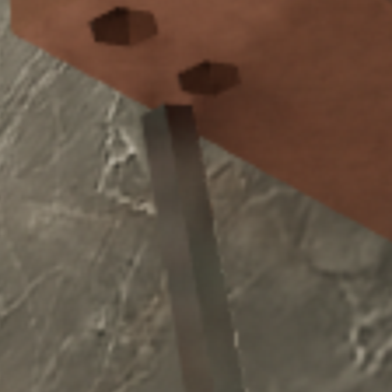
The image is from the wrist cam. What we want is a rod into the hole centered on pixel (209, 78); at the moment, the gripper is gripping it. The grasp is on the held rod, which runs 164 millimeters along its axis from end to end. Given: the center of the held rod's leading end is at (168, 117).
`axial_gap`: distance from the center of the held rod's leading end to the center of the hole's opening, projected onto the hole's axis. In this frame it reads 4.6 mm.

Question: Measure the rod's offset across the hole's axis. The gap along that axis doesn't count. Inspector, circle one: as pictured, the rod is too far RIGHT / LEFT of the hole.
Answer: Left
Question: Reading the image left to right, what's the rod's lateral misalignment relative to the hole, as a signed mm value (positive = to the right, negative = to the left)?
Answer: -4.0 mm
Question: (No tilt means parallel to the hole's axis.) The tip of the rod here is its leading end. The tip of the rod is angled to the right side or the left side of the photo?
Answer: It is angled to the left side.
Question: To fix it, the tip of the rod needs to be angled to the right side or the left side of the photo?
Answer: It needs to be angled to the right side.
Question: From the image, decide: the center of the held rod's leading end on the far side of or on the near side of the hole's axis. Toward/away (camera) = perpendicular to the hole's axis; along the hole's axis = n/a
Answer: near side
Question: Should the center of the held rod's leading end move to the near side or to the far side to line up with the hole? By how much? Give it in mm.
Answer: far side, 1.9 mm
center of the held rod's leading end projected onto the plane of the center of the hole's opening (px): (164, 72)
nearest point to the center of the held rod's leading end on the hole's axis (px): (214, 123)
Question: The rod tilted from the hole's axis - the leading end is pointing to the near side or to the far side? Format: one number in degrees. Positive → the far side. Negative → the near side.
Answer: 1
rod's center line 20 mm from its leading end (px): (206, 338)
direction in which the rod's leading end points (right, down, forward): [-0.18, -0.77, 0.62]
